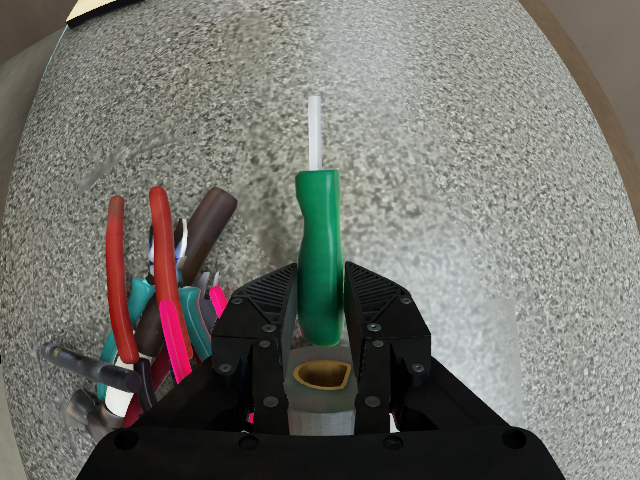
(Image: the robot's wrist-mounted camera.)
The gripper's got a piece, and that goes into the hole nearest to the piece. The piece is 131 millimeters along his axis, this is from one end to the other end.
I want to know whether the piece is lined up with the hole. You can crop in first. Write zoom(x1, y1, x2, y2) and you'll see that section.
zoom(180, 100, 480, 400)
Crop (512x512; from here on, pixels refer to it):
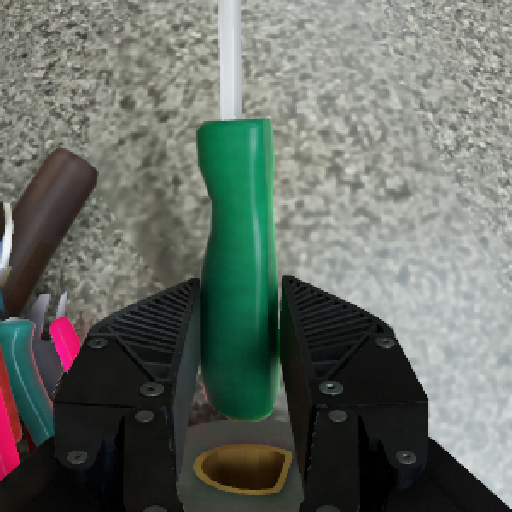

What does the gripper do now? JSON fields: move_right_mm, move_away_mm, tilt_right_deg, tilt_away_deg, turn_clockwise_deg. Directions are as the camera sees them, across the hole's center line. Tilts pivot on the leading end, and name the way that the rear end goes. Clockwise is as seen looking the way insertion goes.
{"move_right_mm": 0.1, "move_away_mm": -8.7, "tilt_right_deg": 1, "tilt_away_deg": 5, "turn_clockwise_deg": 0}

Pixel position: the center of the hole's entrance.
[246, 467]

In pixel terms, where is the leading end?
[245, 413]

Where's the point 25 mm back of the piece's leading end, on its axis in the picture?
[243, 346]

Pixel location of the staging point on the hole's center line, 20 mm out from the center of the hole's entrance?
[246, 414]

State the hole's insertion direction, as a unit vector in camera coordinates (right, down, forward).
[0.01, 0.99, 0.15]

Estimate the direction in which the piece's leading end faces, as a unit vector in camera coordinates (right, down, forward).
[0.03, 0.97, 0.24]

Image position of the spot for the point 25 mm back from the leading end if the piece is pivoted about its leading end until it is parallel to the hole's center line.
[244, 343]
